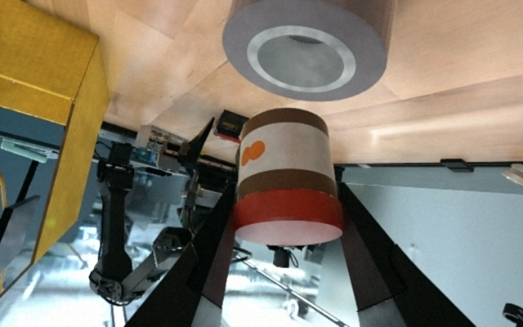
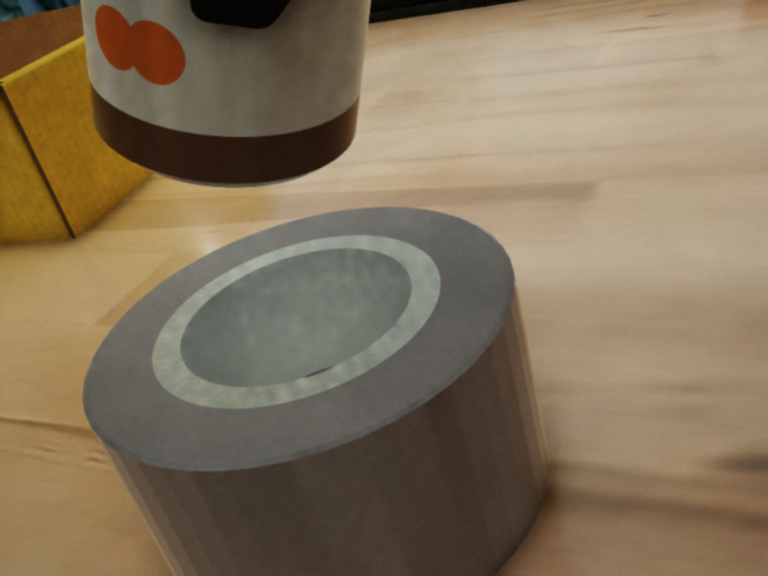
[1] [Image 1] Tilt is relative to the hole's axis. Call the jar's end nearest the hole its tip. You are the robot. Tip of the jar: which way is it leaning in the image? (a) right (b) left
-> b

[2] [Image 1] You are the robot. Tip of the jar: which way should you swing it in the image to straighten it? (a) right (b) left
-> a

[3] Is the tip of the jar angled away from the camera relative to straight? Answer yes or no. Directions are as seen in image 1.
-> yes
